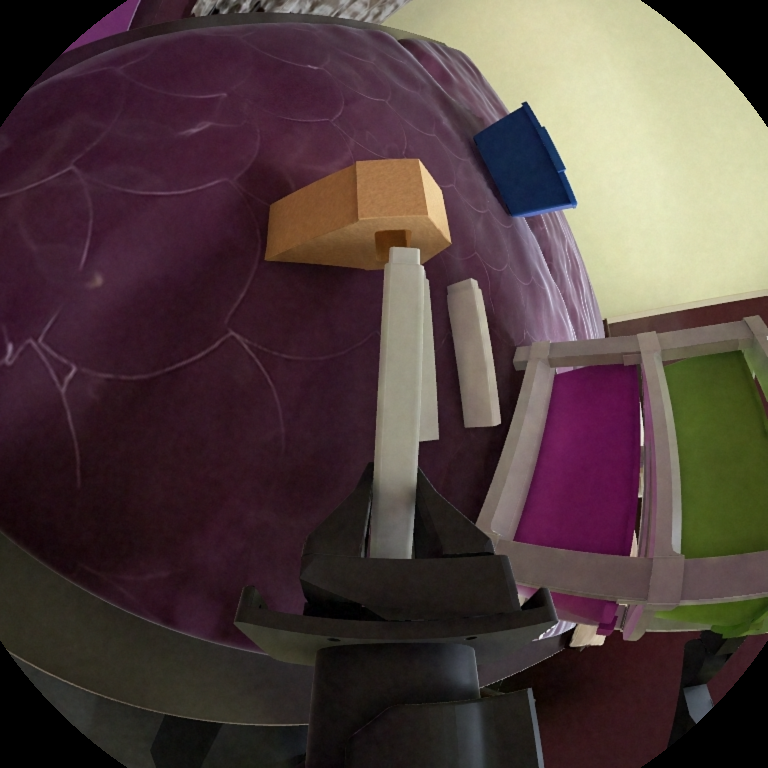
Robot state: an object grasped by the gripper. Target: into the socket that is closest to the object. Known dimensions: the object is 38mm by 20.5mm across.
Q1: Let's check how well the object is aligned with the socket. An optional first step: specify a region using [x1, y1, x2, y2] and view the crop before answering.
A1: [150, 200, 550, 600]
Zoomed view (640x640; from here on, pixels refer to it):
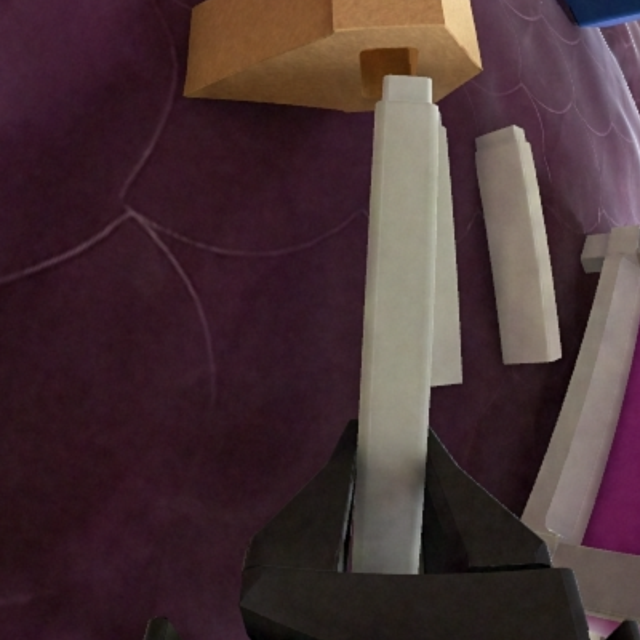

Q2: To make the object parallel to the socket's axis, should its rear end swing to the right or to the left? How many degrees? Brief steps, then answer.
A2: Leading end at [404, 99]
50 mm back along its center line: [399, 232]
If it were straight, that would be at [416, 232]
The difference has a component of 17.0 px to the left
At about 2.98 px/mm, that's 17.0 / 2.98 = 5.7 mm
Its rear end leans asin(5.7 / 50) = 7° that way, so its leading end points to the right
Answer: 7° right

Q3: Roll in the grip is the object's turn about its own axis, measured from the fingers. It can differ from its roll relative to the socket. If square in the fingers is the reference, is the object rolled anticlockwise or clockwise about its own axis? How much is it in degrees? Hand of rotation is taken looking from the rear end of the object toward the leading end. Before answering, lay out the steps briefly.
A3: Across its leading end, its midline runs from [382, 98] to [426, 100]
Square in the fingers, that would run from [382, 97] to [426, 101]
So it's rolled about 1° anticlockwise
Answer: 1° anticlockwise

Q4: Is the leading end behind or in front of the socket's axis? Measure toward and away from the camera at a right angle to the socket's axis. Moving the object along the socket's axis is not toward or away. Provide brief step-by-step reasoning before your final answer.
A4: Leading end at [404, 99], socket at [388, 74]
Gap along the axis ≈ 19.2 mm
Pushed straight in, it lands at [400, 55]
Its miss has a component of 17.7 px toward the viewer
Scale that way ≈ 1.3 px/mm
Offset = 17.7 / 1.3 = 13.6 mm
Answer: in front

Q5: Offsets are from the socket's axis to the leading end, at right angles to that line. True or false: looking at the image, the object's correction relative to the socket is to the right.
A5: False

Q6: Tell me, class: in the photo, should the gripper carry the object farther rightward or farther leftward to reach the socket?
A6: It should carry it farther leftward.

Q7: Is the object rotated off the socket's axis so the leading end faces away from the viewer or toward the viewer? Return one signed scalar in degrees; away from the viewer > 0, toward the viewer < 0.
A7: 1

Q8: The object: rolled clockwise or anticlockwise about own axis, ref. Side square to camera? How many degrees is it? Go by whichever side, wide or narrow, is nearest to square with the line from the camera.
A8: 3° clockwise
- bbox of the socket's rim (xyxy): [358, 46, 419, 98]
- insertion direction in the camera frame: [-0.07, -0.99, 0.10]
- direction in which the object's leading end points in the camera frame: [0.05, -0.99, 0.11]
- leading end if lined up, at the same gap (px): [392, 116]
